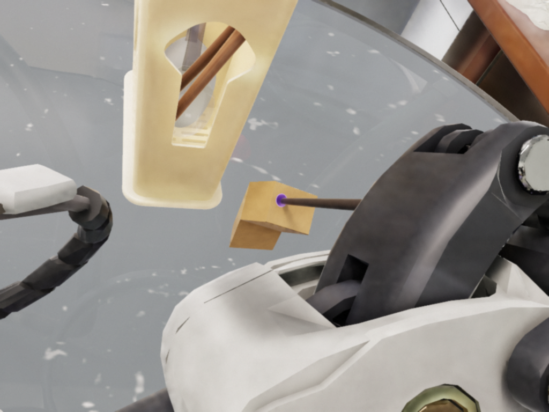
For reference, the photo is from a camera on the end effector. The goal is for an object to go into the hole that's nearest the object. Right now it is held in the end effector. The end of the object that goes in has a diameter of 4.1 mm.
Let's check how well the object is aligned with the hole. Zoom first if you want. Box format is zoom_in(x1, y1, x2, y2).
zoom_in(240, 140, 340, 240)
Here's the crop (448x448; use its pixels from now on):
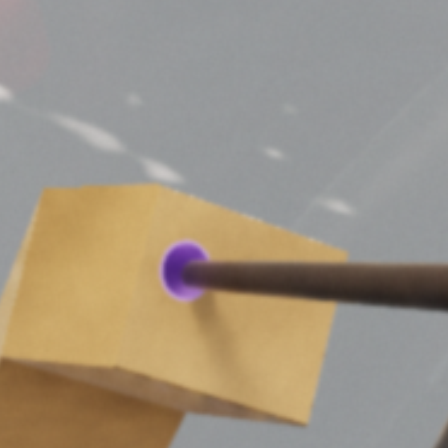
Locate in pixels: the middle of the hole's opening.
x=186, y=270
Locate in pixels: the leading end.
x=190, y=274
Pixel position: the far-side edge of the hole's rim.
x=209, y=271
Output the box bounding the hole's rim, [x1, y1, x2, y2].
[162, 243, 208, 297]
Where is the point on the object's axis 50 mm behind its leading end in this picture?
x=427, y=286
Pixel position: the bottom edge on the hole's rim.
x=185, y=298
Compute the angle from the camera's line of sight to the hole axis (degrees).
32°
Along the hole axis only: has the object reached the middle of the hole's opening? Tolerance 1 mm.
Yes
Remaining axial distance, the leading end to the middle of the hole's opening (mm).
0.1 mm
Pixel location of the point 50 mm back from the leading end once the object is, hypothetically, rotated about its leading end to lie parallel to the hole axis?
x=445, y=281
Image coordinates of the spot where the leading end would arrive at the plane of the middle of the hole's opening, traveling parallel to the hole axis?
x=189, y=274
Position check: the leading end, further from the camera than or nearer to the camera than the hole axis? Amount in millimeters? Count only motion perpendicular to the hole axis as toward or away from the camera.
Further, 0.6 mm
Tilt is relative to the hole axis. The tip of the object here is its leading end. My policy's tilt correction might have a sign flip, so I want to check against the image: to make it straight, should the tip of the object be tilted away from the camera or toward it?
The tip should be tilted toward the camera.
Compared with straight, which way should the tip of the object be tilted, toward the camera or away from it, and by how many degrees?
Toward the camera, 3°
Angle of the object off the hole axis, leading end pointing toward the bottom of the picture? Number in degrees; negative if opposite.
-1
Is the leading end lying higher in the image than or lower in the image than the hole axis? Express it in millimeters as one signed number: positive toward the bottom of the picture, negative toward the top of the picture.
0.5
